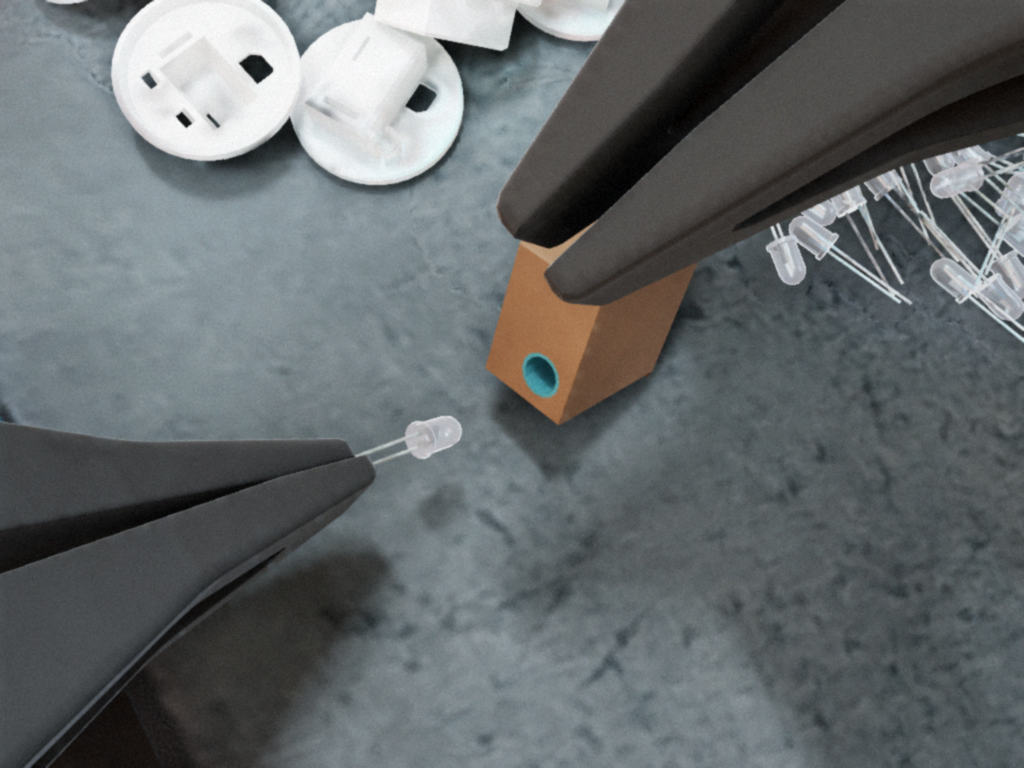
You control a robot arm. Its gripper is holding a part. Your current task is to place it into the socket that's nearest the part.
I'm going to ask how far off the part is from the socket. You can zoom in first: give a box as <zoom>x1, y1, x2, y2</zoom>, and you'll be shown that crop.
<zoom>330, 280, 620, 570</zoom>
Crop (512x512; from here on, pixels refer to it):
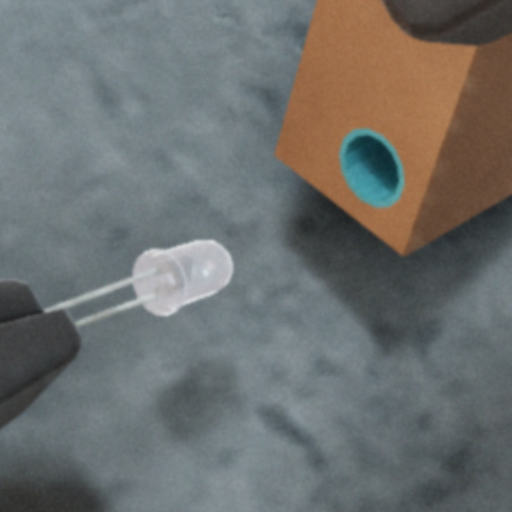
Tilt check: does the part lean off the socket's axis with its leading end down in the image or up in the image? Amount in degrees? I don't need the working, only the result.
Down, 7 deg
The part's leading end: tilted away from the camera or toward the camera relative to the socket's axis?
Away
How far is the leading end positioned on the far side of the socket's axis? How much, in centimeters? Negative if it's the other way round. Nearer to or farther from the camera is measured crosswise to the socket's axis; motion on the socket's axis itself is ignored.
1.0
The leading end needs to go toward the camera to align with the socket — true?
Yes
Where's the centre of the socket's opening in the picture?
(371, 168)
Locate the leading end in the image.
(222, 261)
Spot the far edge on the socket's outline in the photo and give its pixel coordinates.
(350, 179)
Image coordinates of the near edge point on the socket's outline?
(393, 156)
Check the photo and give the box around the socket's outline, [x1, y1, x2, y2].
[344, 135, 398, 201]
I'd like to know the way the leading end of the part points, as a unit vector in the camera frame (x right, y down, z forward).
[0.63, -0.19, 0.76]
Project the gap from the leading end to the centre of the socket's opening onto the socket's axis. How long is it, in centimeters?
1.2 cm
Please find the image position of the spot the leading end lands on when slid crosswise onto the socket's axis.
(277, 216)
